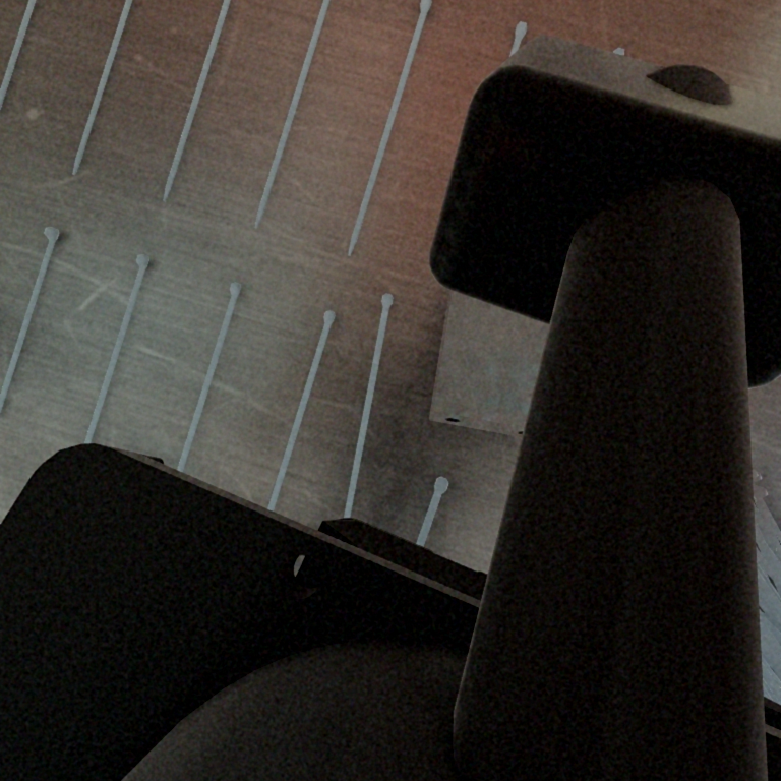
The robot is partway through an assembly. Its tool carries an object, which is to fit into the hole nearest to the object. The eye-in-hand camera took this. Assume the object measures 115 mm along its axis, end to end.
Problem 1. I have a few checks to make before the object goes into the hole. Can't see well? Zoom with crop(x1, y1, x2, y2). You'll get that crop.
crop(360, 370, 590, 600)
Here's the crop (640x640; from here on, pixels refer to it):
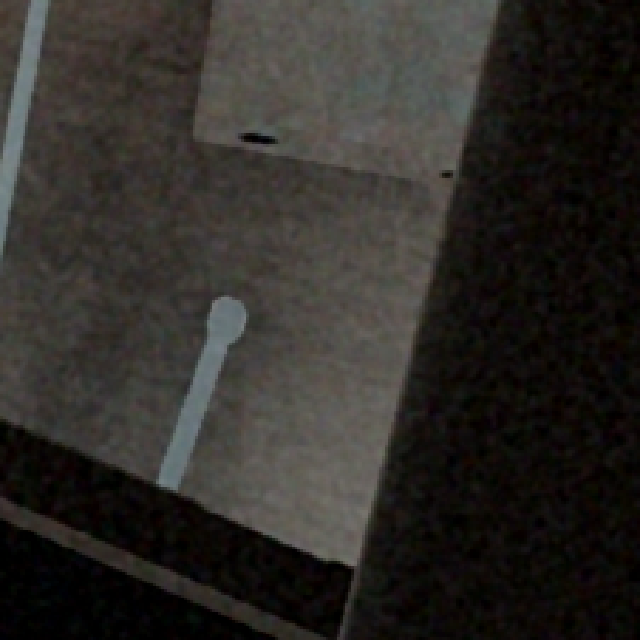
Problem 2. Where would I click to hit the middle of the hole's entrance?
[257, 139]
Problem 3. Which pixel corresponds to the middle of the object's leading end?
[233, 299]
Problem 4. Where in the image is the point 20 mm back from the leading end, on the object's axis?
[180, 452]
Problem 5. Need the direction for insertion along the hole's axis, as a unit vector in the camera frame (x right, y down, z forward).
[0.18, -0.94, 0.29]
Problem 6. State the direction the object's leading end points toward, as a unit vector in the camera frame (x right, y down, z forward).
[0.37, -0.87, 0.32]
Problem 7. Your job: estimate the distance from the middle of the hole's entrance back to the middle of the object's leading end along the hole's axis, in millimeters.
19.9 mm
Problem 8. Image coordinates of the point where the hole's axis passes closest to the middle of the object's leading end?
[236, 294]
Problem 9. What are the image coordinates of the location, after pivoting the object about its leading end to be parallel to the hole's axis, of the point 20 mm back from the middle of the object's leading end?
[211, 462]
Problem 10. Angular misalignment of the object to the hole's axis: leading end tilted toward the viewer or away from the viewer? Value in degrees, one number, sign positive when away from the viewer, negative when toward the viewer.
3.7
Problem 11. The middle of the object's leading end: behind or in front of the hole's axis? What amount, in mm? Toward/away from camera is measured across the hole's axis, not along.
Behind, 5.9 mm
